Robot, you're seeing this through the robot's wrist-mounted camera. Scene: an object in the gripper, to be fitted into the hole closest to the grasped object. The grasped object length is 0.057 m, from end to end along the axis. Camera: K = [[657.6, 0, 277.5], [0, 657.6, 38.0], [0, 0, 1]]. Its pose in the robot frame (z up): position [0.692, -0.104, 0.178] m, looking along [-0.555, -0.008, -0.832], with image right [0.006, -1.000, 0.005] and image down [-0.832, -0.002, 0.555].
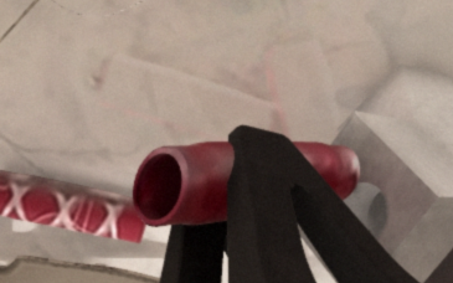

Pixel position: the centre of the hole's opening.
(358, 215)
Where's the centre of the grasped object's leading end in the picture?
(336, 174)
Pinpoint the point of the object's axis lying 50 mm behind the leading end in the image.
(187, 184)
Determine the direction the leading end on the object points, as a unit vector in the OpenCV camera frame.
[0.61, 0.12, 0.78]
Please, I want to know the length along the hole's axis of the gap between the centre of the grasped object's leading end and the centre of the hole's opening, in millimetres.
7.0 mm
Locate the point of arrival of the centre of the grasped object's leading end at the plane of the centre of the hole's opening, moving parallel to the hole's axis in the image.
(351, 174)
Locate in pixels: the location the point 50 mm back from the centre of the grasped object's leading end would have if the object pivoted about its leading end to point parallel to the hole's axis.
(184, 165)
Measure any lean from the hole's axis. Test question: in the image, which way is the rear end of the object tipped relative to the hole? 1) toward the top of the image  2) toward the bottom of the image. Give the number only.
2
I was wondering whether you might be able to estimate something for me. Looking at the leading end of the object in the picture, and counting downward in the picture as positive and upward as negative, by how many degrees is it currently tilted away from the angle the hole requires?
-4.0°
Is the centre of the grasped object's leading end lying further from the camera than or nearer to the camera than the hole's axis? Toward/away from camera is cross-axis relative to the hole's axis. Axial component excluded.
further
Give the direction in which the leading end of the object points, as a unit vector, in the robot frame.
[-0.53, -0.61, -0.58]
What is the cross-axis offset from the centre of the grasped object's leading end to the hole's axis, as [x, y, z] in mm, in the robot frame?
[-5.8, -1.4, 8.0]
